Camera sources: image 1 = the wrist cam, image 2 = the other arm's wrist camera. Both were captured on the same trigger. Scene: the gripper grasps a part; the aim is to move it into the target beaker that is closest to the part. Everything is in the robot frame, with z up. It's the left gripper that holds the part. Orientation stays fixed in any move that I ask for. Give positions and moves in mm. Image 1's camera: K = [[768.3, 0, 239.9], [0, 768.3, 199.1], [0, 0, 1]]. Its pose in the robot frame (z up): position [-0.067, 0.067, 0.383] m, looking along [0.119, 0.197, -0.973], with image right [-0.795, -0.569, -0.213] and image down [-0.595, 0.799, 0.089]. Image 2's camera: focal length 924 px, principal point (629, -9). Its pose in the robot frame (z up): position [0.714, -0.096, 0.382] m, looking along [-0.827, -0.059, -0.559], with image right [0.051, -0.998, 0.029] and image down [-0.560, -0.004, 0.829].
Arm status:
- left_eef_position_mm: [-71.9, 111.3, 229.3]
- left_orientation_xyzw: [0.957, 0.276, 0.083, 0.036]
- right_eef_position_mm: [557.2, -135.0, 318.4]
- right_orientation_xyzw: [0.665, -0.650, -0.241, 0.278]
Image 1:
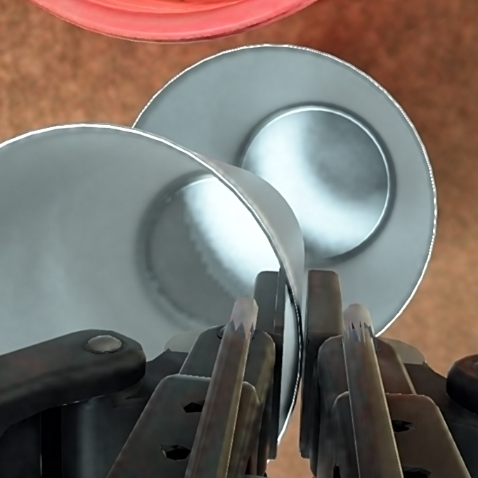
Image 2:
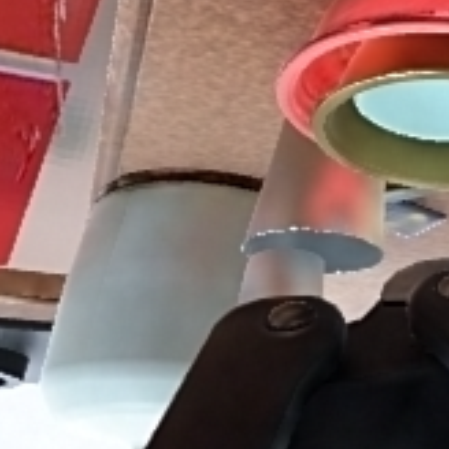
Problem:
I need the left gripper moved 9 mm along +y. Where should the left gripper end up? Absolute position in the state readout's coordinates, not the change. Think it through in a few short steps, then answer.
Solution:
Now at [-71.9, 111.3, 229.3]
Move by [0.0, 9.0, 0.0]
x: -71.9 + 0.0 = -71.9
y: 111.3 + 9.0 = 120.3
z: 229.3 + 0.0 = 229.3
Final answer: [-71.9, 120.3, 229.3]
